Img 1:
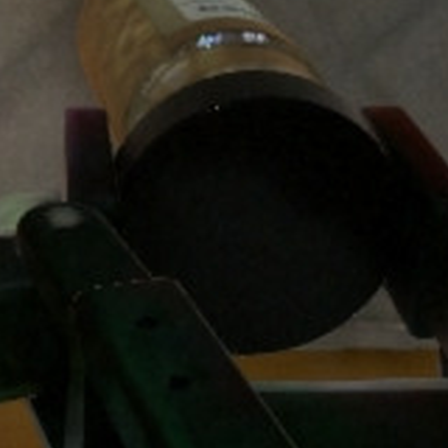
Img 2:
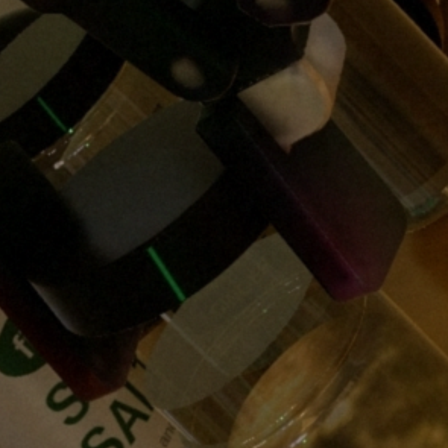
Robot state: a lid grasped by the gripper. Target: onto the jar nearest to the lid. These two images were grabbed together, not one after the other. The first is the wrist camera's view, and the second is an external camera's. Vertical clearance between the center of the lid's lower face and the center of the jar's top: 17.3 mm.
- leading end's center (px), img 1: [245, 200]
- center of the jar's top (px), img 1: [249, 161]
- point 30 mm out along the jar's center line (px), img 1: [308, 241]
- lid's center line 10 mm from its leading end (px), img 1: [256, 232]
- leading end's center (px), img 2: [178, 235]
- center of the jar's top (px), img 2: [228, 318]
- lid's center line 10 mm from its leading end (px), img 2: [139, 187]
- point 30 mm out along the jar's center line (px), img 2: [96, 192]
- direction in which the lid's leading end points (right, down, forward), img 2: [0.54, 0.73, 0.42]
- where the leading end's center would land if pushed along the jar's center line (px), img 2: [254, 308]
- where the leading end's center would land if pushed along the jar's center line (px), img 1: [216, 157]
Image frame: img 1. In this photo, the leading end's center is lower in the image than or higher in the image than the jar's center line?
higher
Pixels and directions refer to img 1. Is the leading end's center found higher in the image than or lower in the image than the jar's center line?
higher
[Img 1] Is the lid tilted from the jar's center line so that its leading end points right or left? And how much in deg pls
right, 6°
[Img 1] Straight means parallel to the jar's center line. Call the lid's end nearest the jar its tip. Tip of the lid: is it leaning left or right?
Right.
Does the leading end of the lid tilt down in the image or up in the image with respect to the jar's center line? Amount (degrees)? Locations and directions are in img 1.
up, 3°
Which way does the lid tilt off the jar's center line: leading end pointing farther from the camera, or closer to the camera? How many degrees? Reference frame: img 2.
farther, 1°
